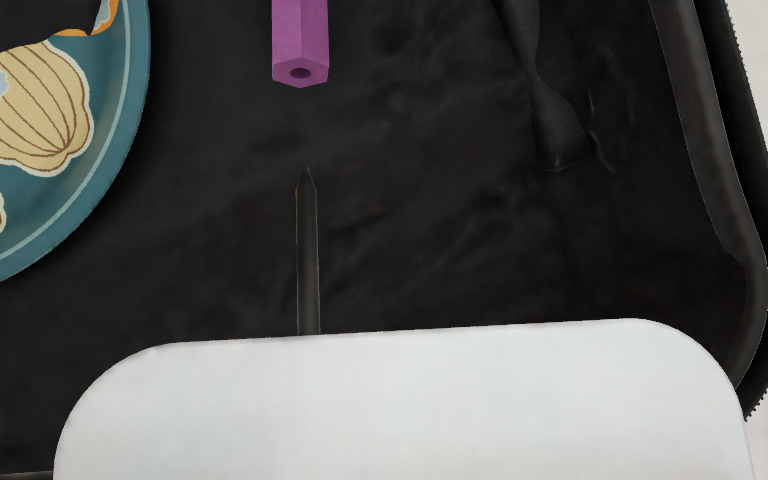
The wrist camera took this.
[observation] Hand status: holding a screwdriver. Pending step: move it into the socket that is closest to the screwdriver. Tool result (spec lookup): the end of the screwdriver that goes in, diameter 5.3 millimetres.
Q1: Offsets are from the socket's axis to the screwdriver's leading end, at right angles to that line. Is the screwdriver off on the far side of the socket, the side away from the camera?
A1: No
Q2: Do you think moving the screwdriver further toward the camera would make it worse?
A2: Yes
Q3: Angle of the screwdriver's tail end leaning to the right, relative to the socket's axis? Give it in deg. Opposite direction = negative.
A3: -0.1
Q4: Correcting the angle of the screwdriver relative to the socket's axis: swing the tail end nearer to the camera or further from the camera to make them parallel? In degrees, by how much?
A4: Further, 10.6°
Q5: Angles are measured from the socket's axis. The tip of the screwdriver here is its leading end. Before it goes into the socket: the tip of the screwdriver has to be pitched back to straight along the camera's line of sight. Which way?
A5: Toward the lens
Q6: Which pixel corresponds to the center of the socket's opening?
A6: (300, 73)
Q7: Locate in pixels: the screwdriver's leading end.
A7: (305, 168)
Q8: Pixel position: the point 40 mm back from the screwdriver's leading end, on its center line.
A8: (308, 310)
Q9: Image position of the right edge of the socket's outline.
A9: (311, 73)
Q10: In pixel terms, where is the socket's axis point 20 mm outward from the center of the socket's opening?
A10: (301, 137)
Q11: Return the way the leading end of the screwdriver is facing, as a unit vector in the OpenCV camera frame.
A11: [-0.07, -0.91, 0.42]
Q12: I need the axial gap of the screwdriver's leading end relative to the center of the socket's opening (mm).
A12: 32.4 mm
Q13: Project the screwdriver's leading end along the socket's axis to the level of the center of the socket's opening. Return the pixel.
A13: (302, 59)
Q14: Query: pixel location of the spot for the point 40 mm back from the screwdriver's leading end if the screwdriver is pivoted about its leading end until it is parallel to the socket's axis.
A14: (308, 317)
